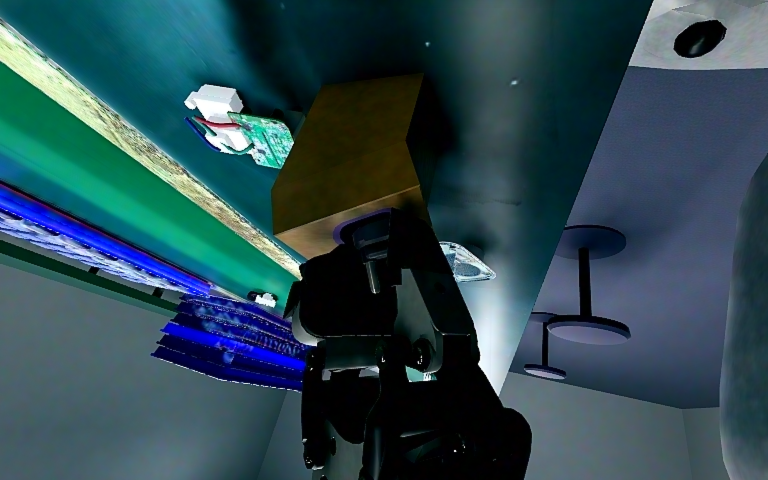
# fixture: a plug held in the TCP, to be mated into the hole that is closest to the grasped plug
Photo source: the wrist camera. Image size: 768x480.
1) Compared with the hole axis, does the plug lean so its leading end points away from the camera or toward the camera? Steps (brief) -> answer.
Leading end at (383, 227)
10 mm back along its center line: (388, 248)
If it were straight, that would be at (388, 246)
The difference has a component of 2.3 px away from the camera
At about 0.98 px/mm, that's 2.3 / 0.98 = 2.3 mm
Its tail end leans asin(2.3 / 10) = 13° that way, so its leading end points toward the camera
So: Toward

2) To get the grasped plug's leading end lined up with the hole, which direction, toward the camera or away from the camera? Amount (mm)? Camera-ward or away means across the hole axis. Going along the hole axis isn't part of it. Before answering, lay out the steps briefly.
Leading end at (383, 227), hole at (373, 230)
Gap along the axis ≈ 3.8 mm
Pushed straight in, it lands at (381, 220)
Its miss has a component of 8.4 px toward the camera
Scale that way ≈ 1.07 px/mm
Offset = 8.4 / 1.07 = 7.9 mm
So: 7.9 mm away
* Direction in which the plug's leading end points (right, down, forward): [-0.21, -0.95, 0.23]
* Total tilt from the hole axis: 13°
